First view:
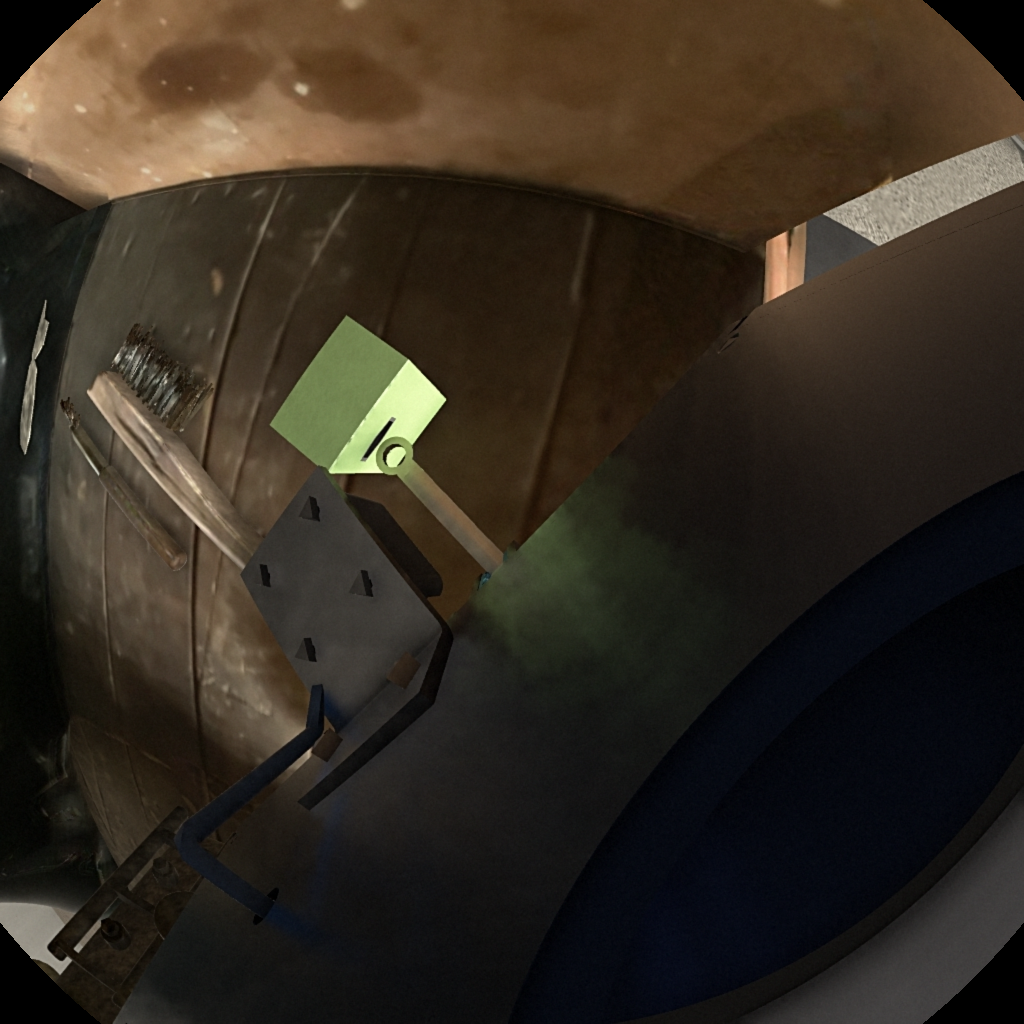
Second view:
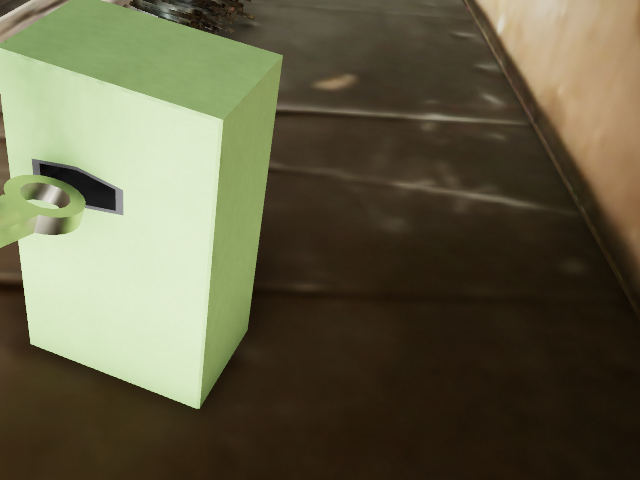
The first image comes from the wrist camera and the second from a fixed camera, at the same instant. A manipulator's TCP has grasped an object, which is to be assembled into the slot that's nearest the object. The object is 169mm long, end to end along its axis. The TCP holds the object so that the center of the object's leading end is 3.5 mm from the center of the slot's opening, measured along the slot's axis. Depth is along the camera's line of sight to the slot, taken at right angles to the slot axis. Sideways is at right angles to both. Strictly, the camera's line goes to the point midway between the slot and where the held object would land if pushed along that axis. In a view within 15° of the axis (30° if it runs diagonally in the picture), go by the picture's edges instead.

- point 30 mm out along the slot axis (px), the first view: (432, 481)
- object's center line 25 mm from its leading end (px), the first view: (420, 483)
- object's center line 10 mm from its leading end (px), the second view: (38, 206)
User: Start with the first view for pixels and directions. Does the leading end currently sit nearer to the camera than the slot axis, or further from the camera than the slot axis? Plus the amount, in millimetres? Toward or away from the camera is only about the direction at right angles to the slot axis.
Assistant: 0.4 mm nearer
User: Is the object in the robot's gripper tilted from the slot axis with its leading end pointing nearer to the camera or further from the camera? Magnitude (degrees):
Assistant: 15° further
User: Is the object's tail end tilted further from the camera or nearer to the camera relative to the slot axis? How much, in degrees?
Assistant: 15° nearer
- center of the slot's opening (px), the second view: (77, 187)
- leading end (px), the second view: (69, 194)
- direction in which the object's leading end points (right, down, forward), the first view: [-0.69, -0.69, 0.21]
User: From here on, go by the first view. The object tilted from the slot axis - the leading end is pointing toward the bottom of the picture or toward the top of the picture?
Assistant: up
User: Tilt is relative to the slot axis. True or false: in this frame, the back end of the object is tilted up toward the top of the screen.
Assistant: False
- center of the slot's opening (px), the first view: (378, 439)
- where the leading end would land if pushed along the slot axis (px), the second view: (77, 185)
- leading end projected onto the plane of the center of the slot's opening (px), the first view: (378, 439)
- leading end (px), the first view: (384, 444)
